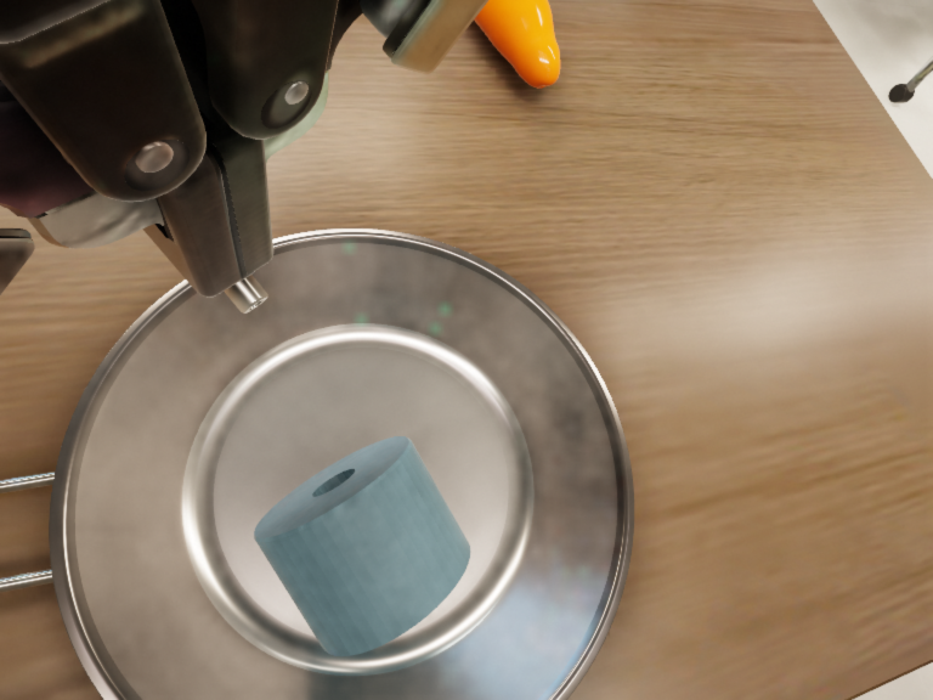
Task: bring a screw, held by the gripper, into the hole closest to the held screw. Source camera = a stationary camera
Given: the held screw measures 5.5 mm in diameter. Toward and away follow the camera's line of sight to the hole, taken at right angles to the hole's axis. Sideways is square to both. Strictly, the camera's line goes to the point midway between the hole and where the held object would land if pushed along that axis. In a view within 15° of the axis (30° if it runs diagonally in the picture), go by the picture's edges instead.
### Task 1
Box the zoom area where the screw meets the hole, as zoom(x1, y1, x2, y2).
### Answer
zoom(180, 250, 550, 620)
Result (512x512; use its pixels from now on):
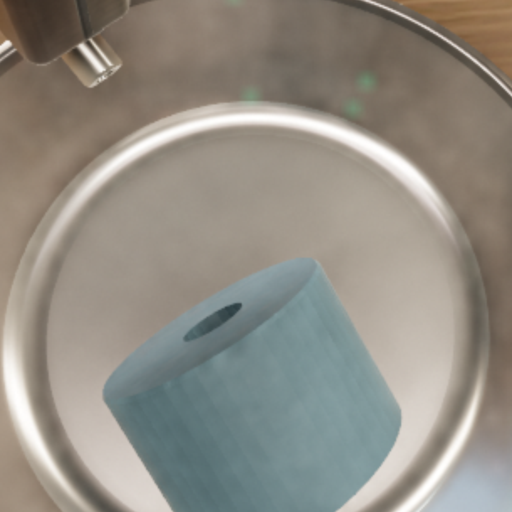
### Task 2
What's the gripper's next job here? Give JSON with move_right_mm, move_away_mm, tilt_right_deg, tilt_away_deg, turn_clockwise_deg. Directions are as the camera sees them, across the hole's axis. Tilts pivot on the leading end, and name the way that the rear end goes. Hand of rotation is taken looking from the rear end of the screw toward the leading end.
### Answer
{"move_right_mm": -4.0, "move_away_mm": -0.2, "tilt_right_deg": 9, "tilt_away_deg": -1, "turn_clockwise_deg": 0}
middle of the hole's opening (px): (212, 321)
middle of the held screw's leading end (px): (105, 75)
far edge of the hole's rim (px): (209, 315)
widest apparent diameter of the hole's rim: 69 px
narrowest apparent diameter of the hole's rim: 15 px
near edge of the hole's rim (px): (216, 328)
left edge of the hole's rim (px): (182, 340)
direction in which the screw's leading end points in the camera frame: [0.59, 0.79, 0.17]
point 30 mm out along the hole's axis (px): (96, 124)
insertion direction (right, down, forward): [0.47, 0.87, 0.14]
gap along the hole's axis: 34.9 mm
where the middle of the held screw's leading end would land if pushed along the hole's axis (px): (239, 304)
